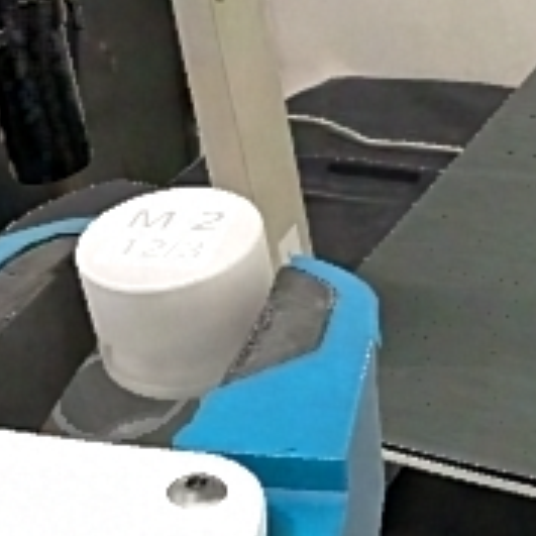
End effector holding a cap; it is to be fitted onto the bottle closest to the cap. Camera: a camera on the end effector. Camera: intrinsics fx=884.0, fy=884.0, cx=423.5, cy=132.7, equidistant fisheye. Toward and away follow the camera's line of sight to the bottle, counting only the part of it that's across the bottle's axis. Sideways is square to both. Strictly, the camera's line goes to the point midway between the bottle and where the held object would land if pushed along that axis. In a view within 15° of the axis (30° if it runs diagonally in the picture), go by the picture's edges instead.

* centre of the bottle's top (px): (121, 390)
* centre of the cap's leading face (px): (192, 336)
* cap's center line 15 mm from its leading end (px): (178, 280)
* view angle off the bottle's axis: 52°
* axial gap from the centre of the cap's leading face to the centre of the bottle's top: 15.6 mm
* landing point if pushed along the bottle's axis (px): (206, 389)
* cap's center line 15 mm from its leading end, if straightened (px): (177, 280)
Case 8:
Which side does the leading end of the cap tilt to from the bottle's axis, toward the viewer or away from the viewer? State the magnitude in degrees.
1° away
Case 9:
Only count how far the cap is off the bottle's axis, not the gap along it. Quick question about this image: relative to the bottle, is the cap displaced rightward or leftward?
It's displaced rightward.
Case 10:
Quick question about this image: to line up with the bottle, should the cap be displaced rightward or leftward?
It should be displaced leftward.
